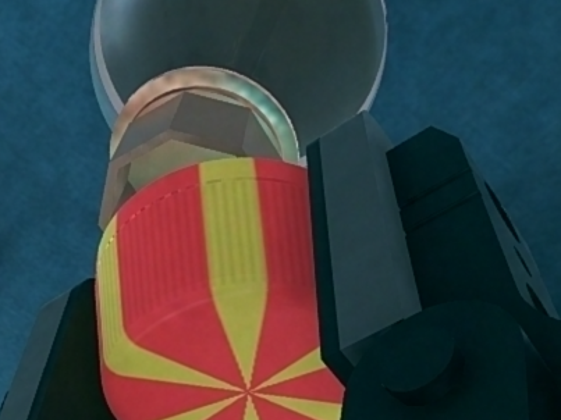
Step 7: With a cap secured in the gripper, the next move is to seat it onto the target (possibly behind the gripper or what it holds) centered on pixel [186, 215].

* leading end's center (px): (235, 267)
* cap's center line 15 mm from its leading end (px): (246, 368)
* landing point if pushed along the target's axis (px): (251, 179)
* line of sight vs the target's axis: 29°
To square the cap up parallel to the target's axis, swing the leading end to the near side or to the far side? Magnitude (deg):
far side, 11°
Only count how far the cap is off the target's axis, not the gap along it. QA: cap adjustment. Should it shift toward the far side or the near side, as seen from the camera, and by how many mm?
Far side, 7.9 mm
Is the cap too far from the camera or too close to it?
Too close to the camera, by 7.9 mm.
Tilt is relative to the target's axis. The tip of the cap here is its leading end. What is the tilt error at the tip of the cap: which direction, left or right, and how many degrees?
Left, 12°
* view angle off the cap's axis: 44°
